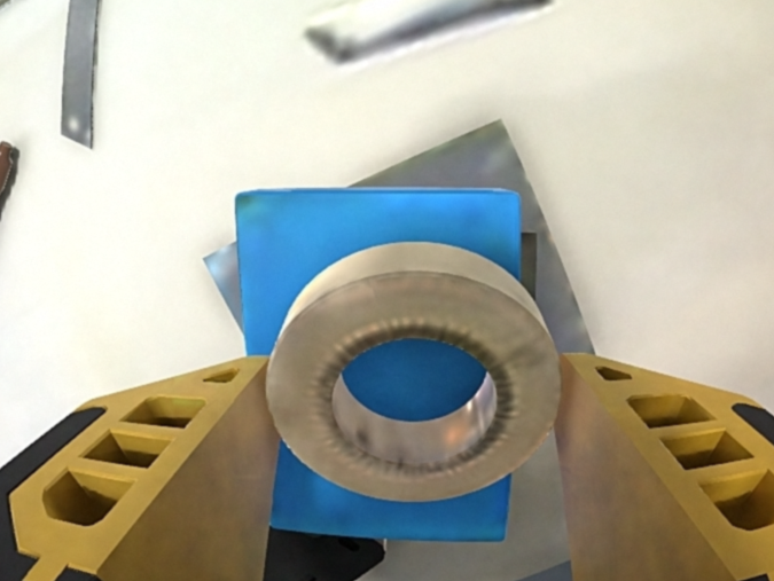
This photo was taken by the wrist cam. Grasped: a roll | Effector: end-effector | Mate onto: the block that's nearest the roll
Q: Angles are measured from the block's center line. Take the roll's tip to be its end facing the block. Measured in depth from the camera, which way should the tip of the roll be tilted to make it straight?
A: Away from the camera
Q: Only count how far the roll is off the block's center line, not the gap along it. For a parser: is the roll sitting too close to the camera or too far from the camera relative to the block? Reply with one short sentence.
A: It is too close to the camera.
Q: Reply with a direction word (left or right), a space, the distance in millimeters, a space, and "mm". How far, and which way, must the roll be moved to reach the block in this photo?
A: left 6.5 mm
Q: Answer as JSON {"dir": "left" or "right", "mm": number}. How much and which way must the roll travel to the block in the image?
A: {"dir": "left", "mm": 6.5}
